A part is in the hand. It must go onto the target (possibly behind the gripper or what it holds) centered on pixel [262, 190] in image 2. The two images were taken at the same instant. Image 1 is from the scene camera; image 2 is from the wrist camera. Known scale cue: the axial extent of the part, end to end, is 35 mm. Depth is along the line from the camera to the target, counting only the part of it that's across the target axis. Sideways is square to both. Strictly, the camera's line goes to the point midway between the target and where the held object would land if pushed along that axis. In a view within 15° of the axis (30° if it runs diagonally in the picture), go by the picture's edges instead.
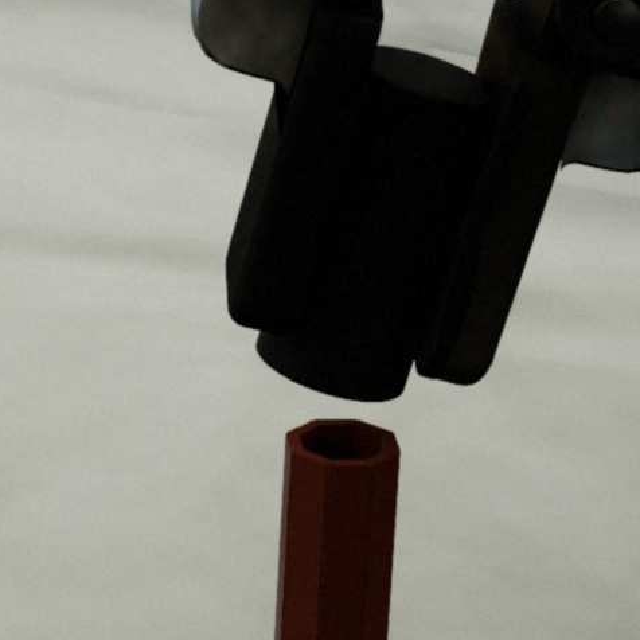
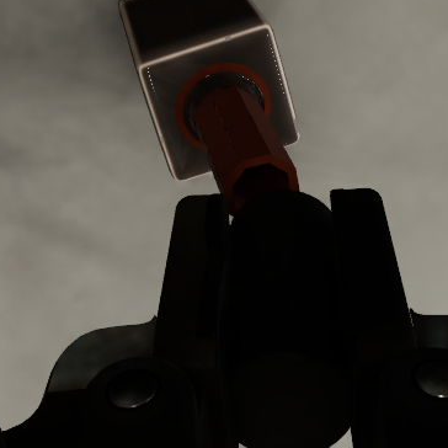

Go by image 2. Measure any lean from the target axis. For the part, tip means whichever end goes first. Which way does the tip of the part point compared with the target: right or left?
Right
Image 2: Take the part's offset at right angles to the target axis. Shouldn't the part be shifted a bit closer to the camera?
Yes
